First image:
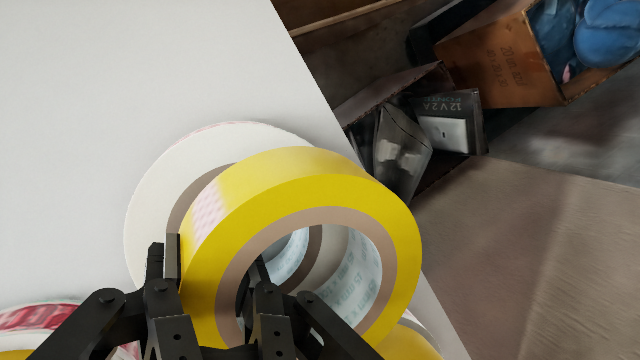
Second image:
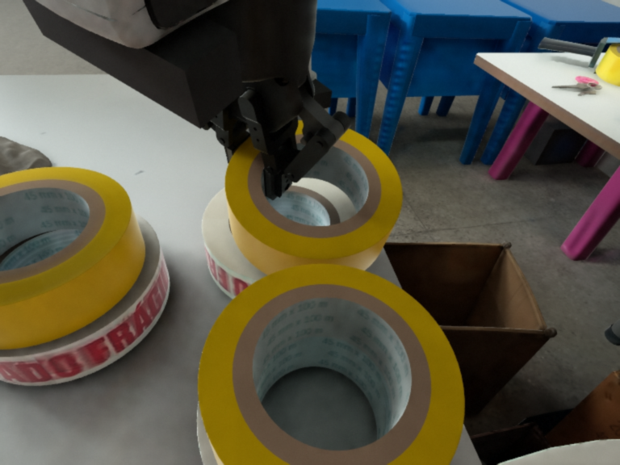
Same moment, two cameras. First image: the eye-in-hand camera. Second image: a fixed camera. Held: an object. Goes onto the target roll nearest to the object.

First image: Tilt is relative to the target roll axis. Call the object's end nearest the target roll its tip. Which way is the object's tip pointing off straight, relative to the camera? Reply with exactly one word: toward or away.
toward
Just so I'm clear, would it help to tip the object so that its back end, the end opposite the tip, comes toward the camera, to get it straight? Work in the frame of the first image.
Yes
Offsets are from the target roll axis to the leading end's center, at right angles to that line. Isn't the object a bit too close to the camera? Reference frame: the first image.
No
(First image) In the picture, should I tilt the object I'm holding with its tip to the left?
No
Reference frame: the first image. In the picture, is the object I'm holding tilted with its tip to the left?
Yes
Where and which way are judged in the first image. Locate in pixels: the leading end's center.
(289, 249)
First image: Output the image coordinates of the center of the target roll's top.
(248, 237)
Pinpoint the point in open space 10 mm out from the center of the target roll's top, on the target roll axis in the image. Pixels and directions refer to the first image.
(249, 243)
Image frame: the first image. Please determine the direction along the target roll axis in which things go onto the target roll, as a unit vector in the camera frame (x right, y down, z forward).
[-0.27, -0.19, 0.94]
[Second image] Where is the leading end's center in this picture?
(309, 214)
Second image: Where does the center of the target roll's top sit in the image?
(285, 218)
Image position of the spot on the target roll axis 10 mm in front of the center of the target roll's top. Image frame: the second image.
(285, 209)
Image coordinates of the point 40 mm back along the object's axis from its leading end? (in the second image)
(315, 182)
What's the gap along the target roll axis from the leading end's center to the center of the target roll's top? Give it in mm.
16 mm
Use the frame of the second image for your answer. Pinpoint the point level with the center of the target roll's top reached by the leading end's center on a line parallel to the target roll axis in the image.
(308, 228)
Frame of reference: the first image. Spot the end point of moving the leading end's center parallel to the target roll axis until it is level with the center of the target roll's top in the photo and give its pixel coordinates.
(284, 239)
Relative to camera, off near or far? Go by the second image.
Near
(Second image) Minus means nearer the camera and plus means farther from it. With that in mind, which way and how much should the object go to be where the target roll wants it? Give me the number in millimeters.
+11 mm
